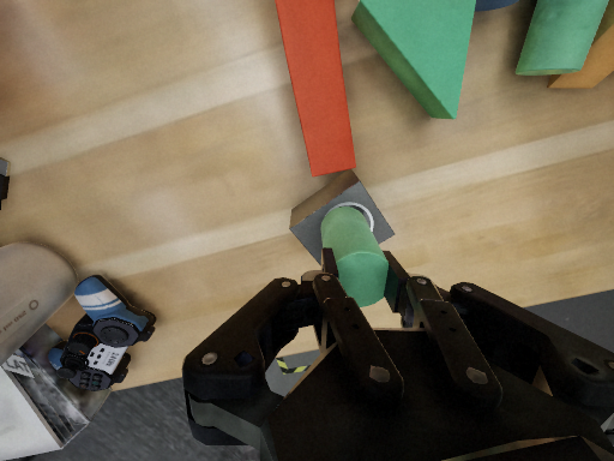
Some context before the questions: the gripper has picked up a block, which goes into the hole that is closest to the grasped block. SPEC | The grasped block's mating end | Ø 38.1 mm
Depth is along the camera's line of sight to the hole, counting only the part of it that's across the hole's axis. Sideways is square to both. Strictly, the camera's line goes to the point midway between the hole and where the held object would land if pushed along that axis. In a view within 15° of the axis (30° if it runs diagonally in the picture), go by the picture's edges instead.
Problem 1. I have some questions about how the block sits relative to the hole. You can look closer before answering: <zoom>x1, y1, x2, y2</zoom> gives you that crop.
<zoom>280, 160, 410, 290</zoom>
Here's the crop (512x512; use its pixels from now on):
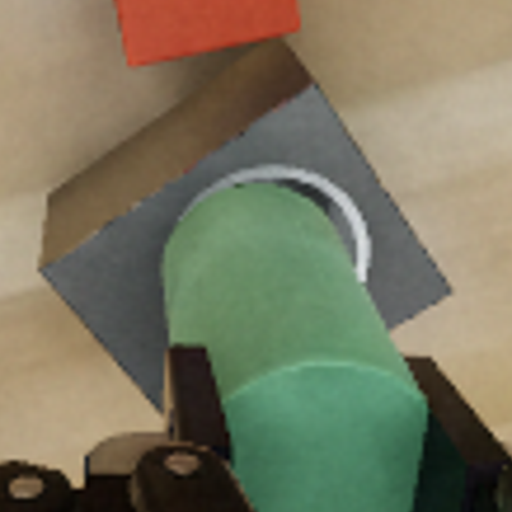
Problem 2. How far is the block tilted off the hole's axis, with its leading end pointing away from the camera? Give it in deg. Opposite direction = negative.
0
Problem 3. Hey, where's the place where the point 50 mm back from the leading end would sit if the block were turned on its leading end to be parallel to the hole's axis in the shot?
(290, 390)
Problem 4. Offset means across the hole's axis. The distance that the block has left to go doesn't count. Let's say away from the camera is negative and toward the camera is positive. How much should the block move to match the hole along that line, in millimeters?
-2.0 mm
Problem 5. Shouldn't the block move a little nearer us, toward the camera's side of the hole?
No
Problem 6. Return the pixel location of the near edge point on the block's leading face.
(224, 186)
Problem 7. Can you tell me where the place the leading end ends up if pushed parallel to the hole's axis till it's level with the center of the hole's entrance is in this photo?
(249, 259)
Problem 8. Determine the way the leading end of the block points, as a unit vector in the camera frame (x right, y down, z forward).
[0.00, -0.43, 0.90]
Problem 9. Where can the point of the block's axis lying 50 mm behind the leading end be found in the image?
(288, 390)
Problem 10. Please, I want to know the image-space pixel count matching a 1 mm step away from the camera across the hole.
4.2
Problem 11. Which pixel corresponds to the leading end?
(251, 266)
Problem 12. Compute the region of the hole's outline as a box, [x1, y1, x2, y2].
[177, 177, 358, 340]
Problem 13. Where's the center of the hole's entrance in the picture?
(267, 262)
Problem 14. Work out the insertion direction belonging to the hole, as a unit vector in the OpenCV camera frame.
[-0.01, -0.43, 0.90]
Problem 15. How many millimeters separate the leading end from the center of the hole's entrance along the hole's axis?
3.5 mm
